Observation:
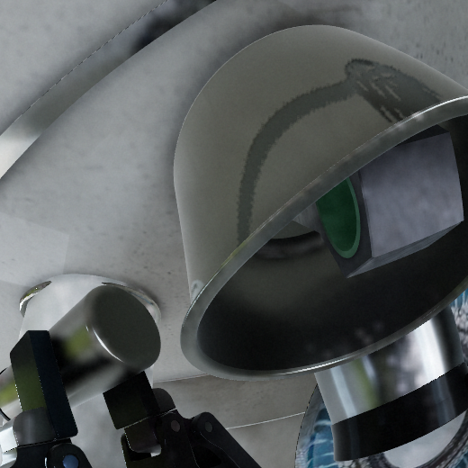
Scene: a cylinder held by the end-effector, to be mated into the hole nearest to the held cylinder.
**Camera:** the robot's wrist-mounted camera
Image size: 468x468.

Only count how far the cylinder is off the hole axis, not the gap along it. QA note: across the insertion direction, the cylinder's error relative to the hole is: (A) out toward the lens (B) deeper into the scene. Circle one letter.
A

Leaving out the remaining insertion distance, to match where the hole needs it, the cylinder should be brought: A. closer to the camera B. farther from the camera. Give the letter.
B

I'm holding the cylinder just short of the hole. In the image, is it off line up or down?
down

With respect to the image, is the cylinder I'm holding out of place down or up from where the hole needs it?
down

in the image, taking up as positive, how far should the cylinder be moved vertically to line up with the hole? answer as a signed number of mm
+21 mm

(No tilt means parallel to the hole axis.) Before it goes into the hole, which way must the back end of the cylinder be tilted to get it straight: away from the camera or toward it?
The back end must be tilted 16° toward the camera.

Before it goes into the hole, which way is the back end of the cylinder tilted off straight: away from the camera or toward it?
The back end is tilted 16° away from the camera.

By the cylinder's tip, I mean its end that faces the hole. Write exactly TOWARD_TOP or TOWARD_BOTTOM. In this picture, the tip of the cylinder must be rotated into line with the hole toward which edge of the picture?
TOWARD_BOTTOM

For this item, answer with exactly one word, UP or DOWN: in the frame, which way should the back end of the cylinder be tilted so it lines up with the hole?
UP

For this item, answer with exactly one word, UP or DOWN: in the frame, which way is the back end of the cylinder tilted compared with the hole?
DOWN
